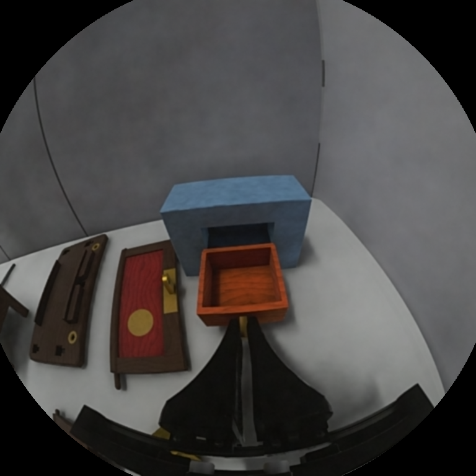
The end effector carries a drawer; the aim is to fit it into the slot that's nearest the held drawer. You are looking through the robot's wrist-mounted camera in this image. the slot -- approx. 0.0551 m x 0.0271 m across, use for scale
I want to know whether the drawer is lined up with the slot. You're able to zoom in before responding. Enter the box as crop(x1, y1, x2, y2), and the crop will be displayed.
crop(170, 200, 330, 360)
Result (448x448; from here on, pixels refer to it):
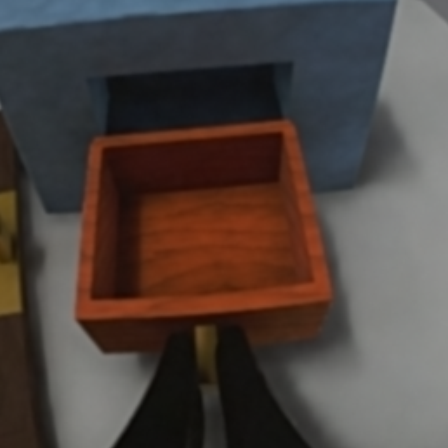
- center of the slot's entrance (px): (192, 107)
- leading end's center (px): (195, 157)
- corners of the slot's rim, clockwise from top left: (85, 77), (293, 60), (287, 133), (103, 148)
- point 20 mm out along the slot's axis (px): (197, 161)
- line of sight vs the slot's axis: 42 deg
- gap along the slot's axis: 0.86 cm
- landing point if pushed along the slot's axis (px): (193, 135)
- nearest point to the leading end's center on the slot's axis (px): (194, 129)
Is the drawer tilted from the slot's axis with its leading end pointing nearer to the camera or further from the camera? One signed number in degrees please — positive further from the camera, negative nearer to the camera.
-3
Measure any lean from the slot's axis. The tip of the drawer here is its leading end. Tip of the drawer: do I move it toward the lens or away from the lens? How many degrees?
Away from the lens, 3°
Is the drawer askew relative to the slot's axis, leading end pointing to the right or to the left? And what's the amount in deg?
right, 1 deg
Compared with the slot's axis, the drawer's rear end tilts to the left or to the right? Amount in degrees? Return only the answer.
left, 1 deg
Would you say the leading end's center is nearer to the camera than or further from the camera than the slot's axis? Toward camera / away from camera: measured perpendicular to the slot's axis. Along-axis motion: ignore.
further
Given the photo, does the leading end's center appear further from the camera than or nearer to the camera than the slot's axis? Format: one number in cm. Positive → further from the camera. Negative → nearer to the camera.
1.09
